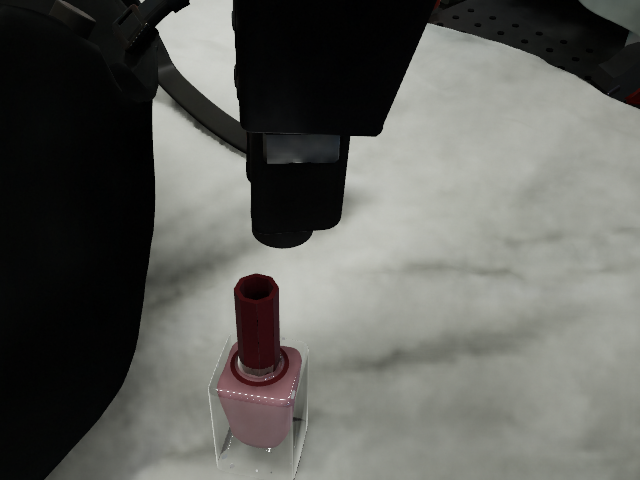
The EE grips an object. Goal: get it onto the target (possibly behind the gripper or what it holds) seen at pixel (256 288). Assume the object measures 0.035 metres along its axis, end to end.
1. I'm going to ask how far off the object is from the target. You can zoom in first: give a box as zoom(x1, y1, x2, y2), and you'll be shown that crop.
zoom(180, 180, 370, 370)
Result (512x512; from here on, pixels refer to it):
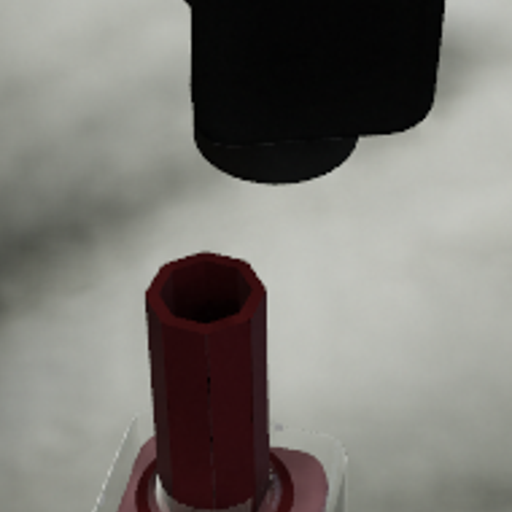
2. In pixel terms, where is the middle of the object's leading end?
[276, 132]
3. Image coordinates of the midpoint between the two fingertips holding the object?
[304, 49]
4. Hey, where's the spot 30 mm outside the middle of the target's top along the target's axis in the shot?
[194, 61]
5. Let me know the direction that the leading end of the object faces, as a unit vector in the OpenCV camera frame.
[-0.04, 0.76, 0.65]
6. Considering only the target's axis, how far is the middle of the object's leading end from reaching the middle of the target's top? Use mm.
18 mm
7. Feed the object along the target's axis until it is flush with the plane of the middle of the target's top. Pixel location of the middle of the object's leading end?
[277, 261]
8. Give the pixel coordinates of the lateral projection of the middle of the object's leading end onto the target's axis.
[199, 161]
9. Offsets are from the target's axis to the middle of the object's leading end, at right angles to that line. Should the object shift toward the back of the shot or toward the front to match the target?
Toward the front
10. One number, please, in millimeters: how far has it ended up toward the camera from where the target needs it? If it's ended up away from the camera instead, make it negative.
-4 mm
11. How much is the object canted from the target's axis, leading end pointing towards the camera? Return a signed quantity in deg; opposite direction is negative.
-1.4
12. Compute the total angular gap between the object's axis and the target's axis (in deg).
1.8 degrees
